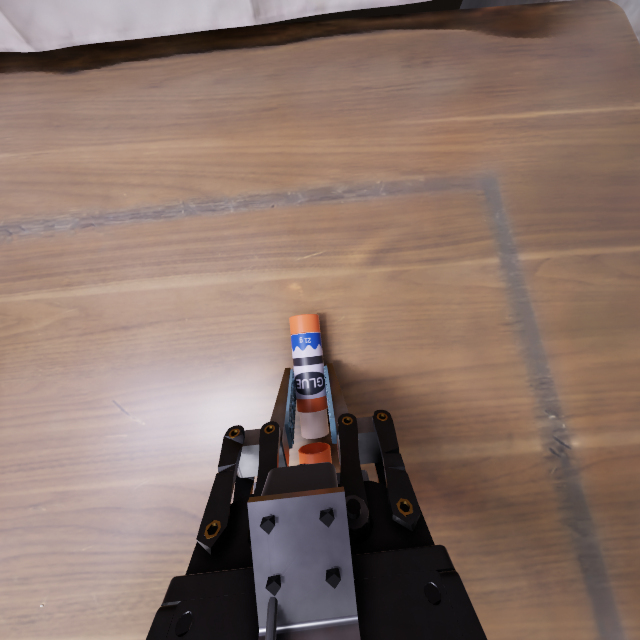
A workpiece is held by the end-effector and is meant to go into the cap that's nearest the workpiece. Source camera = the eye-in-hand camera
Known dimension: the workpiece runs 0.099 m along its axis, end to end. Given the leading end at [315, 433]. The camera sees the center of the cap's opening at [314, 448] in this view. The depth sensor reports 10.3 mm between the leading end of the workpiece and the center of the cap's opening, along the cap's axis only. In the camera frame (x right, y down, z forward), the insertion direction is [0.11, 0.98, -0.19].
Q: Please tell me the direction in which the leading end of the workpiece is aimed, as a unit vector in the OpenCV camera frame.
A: [0.10, 0.99, -0.13]

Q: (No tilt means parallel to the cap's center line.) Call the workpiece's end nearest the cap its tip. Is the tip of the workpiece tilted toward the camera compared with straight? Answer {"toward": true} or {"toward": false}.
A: {"toward": false}

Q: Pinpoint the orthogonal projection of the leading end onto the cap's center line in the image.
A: [312, 434]

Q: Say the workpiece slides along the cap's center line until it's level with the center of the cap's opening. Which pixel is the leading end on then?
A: [316, 446]

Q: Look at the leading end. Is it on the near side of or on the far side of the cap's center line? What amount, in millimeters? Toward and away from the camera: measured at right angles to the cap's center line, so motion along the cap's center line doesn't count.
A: Hard to tell from this view: somewhere between 2.0 mm to the near side and 9.0 mm to the far side. I'd look again from closer, or from another side.

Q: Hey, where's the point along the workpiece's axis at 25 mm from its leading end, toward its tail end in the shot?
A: [312, 402]

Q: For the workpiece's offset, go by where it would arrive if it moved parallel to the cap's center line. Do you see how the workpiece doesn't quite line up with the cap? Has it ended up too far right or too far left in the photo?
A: It's ended up too far right.

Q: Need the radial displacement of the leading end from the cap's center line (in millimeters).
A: 2.7 mm
